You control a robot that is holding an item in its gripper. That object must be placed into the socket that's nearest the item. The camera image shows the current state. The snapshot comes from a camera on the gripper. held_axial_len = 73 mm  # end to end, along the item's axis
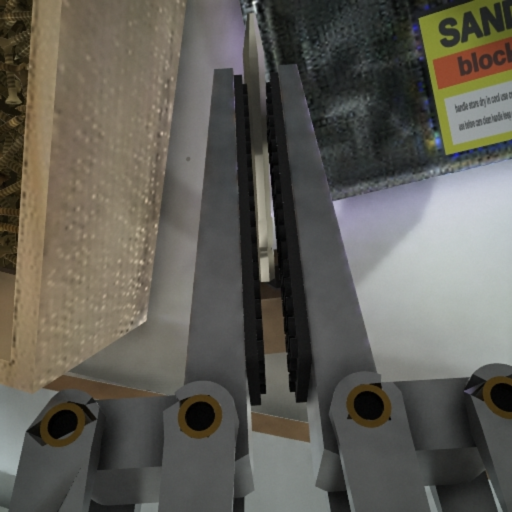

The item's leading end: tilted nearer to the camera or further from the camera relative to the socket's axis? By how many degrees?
14° nearer
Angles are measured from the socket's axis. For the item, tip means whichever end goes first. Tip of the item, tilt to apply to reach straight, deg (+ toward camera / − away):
-14°
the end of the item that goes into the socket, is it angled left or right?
left
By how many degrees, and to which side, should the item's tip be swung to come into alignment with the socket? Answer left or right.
5 degrees, right
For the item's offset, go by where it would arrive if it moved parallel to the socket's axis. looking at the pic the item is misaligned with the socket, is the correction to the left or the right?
to the right
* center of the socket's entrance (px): (281, 276)
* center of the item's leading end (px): (265, 276)
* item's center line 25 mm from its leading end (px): (261, 200)
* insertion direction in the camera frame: [0.12, 0.71, 0.70]
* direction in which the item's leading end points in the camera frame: [0.05, 0.86, 0.51]
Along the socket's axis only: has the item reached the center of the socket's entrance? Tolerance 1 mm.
yes
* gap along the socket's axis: 0.1 cm
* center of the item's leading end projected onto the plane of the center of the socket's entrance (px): (265, 278)
